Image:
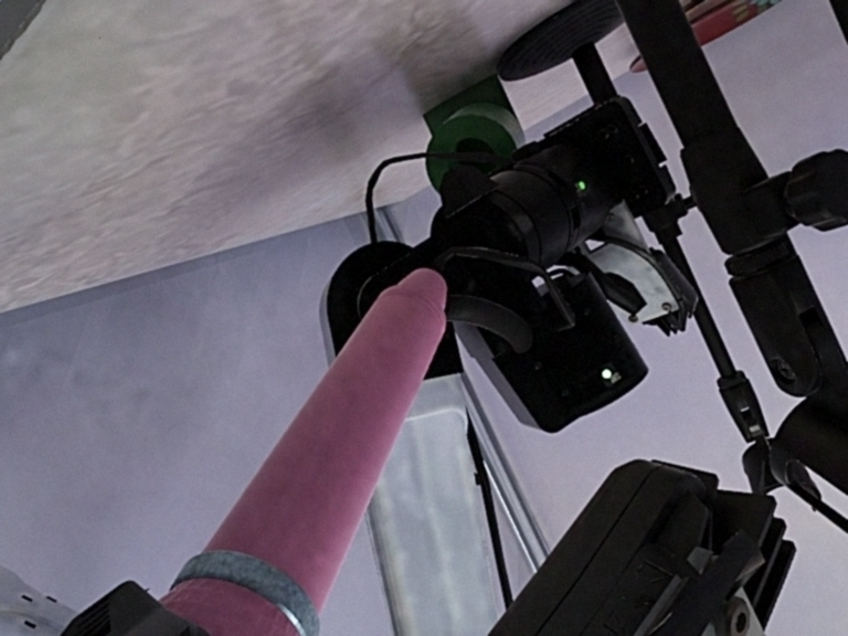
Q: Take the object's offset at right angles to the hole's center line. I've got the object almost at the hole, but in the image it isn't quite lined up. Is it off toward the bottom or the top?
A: bottom

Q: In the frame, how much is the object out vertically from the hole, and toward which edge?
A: 9 mm, toward the bottom edge

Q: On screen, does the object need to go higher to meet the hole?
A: Yes

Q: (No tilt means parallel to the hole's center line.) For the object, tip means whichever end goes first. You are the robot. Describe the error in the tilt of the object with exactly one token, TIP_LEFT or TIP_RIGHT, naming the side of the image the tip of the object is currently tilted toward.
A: TIP_RIGHT

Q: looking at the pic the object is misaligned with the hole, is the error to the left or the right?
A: to the right

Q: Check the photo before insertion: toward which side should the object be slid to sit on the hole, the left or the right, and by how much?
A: The left, 12 mm

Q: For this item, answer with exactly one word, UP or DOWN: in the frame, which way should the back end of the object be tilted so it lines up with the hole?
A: UP
